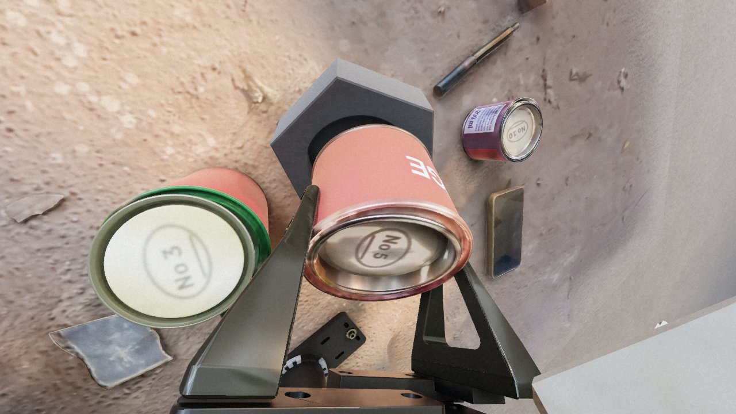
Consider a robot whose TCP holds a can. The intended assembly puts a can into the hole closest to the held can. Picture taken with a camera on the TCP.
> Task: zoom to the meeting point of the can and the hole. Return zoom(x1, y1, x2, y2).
zoom(170, 20, 540, 390)
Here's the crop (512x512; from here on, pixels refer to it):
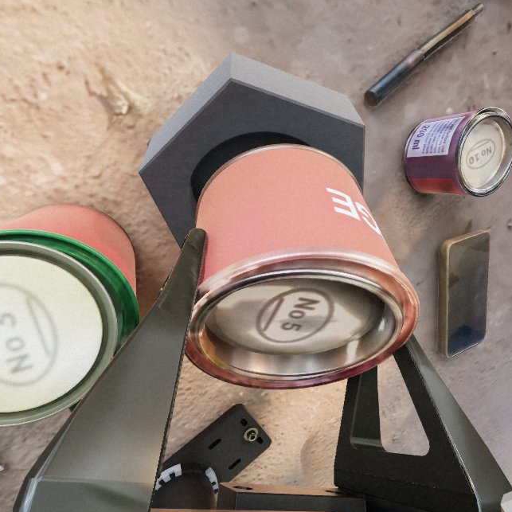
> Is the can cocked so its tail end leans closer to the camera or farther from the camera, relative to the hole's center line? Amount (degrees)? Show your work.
If it were straight, the can would be seen about 41° from end-on
It's seen about 38° from end-on
Its tail end leans 41 - 38 = 3° closer to the camera, so its leading end points farther from the camera
Final answer: 3 degrees closer
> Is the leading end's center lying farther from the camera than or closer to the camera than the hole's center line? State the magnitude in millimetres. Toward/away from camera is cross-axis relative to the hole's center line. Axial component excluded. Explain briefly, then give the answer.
Leading end at (280, 223), hole at (262, 203)
Gap along the axis ≈ 34.3 mm
Pushed straight in, it lands at (274, 183)
Its miss has a component of 18.1 px closer to the camera
Scale that way ≈ 1.47 px/mm
Offset = 18.1 / 1.47 = 12.3 mm
Final answer: 12.3 mm closer
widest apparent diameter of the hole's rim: 148 px
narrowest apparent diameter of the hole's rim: 122 px
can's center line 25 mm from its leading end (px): (284, 260)
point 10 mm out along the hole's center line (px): (263, 214)
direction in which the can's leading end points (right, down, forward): [-0.06, -0.69, 0.72]
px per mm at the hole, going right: 1.7
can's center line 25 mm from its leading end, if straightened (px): (285, 261)
